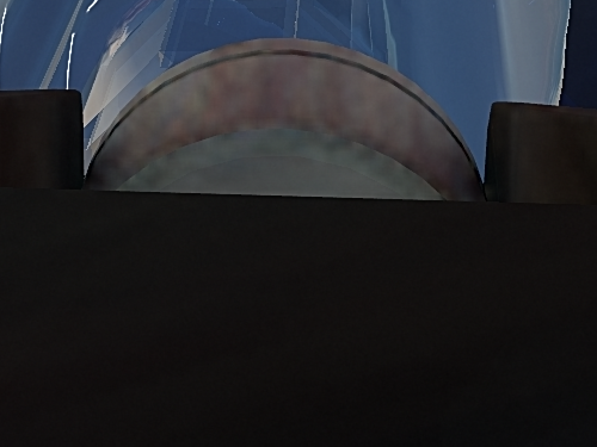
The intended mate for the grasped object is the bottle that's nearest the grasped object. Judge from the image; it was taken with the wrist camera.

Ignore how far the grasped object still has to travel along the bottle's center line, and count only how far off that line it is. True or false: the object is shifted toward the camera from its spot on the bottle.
False
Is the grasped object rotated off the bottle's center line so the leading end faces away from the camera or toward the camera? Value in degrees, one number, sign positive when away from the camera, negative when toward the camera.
4
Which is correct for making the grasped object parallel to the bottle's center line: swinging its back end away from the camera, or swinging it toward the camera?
Away
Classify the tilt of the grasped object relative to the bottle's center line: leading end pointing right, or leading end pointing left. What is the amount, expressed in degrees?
Left, 1 deg
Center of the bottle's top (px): [232, 197]
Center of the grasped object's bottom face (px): [282, 231]
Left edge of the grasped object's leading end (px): [79, 206]
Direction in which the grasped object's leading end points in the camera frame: [0.05, -0.26, 0.96]
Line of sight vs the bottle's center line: 26 deg
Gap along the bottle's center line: 0.24 cm
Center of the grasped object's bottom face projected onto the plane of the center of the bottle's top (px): [284, 218]
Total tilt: 5 deg
